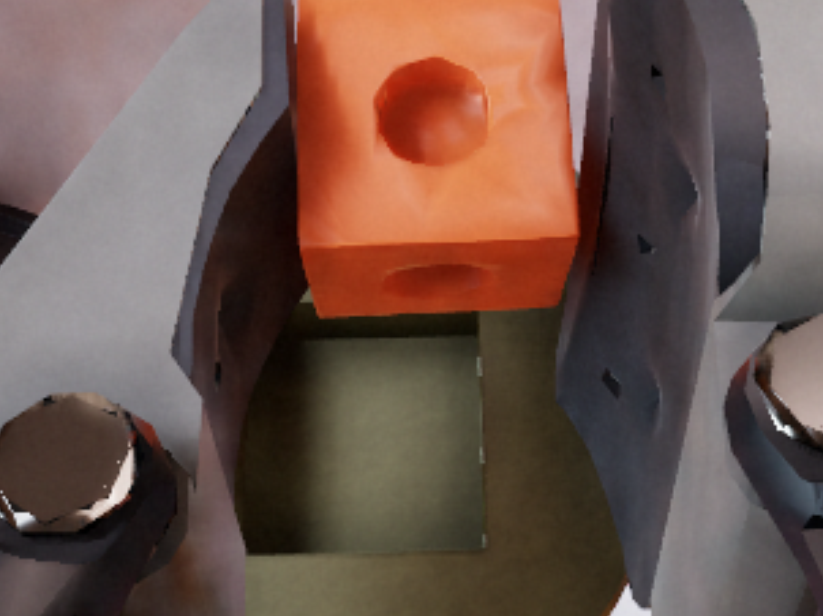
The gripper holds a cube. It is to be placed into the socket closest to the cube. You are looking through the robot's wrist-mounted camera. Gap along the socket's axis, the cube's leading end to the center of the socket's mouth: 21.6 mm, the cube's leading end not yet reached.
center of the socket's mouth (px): (355, 422)
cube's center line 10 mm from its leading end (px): (433, 157)
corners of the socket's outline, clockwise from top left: (235, 303), (478, 297), (486, 550), (223, 556)
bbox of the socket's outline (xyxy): [223, 297, 486, 556]
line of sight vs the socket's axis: 15°
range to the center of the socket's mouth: 14.4 cm
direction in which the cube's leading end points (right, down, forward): [-0.02, 0.40, 0.92]
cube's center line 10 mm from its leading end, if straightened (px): (430, 148)
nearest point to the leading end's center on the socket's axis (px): (338, 351)
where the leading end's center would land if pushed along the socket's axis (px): (437, 285)
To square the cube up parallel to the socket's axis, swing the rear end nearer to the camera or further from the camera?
further
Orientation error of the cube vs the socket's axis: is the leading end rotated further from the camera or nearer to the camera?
further
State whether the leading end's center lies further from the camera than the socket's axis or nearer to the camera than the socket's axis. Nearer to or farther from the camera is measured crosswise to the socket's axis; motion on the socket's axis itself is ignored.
further
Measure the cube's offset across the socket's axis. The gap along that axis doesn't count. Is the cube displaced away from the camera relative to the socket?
Yes
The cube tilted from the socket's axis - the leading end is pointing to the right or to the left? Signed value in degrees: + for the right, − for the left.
-1
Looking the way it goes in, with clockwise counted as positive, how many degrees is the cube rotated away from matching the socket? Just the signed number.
-2
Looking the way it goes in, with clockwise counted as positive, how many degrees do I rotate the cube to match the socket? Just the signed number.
+2
